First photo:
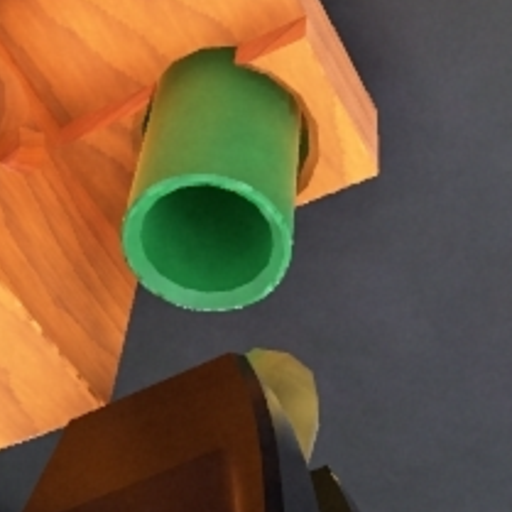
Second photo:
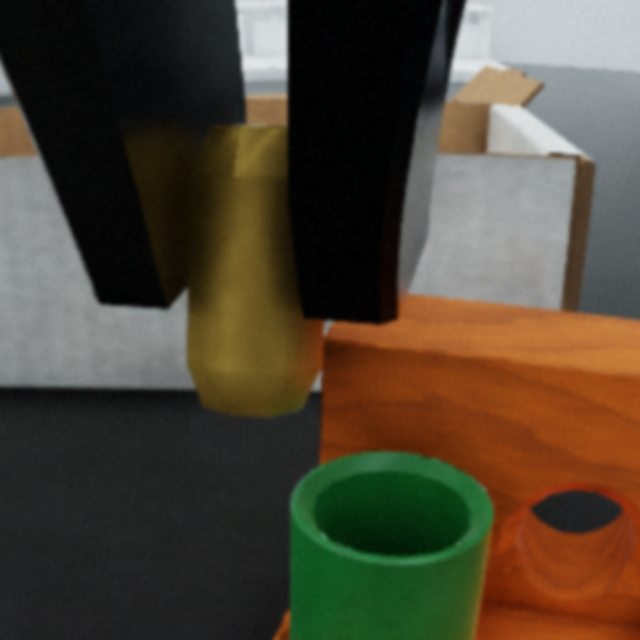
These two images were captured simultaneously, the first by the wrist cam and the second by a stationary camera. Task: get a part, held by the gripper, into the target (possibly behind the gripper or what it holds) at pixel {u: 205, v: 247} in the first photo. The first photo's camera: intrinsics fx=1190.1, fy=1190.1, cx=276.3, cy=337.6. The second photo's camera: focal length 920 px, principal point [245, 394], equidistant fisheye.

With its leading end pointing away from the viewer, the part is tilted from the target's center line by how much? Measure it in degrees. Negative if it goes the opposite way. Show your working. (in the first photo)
If it were straight, the part would be seen about 43° from end-on
It's seen about 51° from end-on
Its rear end leans 51 - 43 = 8° away from the viewer, so its leading end points toward the viewer
=> -8
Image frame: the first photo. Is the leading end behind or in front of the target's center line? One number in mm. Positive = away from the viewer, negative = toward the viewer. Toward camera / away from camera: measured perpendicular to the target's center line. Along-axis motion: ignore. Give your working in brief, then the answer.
The first photo: leading end at [275, 374], target at [205, 247]
The second photo: leading end at [251, 405], target at [393, 500]
Let g be the gap along the axis, d the offset away from the first photo's camera, and s the offset to the right in the first photo
s ≈ 8.8 mm
In the first photo it looks 11.9 mm out along the axis: 0.61 g + 0.79 d - 0.05 s = 11.9
In the second photo it looks -12.3 mm across the axis (right is positive): -0.74 d - 0.67 s = -12.3
Solving: g = 9.0 mm, d = 8.7 mm
=> +8.7
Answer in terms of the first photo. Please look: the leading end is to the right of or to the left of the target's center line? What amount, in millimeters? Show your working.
Leading end at [275, 374], target at [205, 247]
Gap along the axis ≈ 9.0 mm
Pushed straight in, it lands at [279, 319]
Its miss has a component of 82.1 px to the right
Scale that way ≈ 9.3 px/mm
Offset = 82.1 / 9.3 = 8.8 mm
=> 8.8 mm right
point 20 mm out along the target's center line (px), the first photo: [184, 377]
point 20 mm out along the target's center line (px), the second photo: [405, 284]
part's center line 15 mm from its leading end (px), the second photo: [258, 225]
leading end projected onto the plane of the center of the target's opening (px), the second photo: [253, 495]
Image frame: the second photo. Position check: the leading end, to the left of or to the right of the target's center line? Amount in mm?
12.3 mm left
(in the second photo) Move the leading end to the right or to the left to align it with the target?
right
